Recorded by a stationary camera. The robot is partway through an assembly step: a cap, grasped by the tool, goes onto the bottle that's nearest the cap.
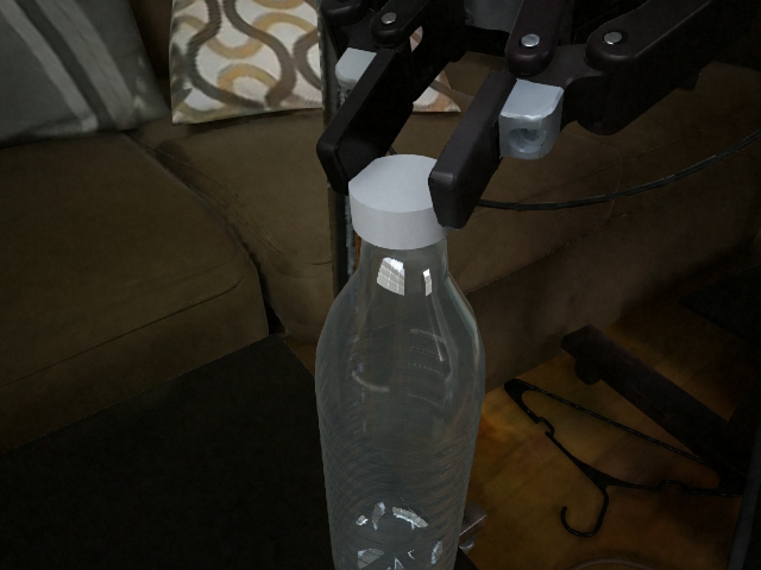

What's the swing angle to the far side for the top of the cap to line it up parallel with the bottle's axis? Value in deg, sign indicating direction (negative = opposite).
7
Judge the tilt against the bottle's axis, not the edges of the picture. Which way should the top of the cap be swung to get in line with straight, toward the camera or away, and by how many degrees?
Away from the camera, 7°
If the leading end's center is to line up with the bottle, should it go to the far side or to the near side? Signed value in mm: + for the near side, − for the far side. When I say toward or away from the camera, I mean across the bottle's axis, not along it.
-0.2
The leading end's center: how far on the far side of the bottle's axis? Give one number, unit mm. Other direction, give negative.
-0.2
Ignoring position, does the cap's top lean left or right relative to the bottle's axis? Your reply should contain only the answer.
left
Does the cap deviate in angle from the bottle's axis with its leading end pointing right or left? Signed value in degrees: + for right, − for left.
3
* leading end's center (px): (403, 217)
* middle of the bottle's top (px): (404, 238)
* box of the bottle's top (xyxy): [361, 218, 447, 262]
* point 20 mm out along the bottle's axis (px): (406, 175)
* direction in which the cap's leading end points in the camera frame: [0.05, 0.74, 0.67]
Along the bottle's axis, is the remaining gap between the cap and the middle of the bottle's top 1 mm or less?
no
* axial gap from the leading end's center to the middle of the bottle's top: 7.1 mm
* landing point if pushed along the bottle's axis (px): (402, 239)
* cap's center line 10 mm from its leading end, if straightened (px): (404, 185)
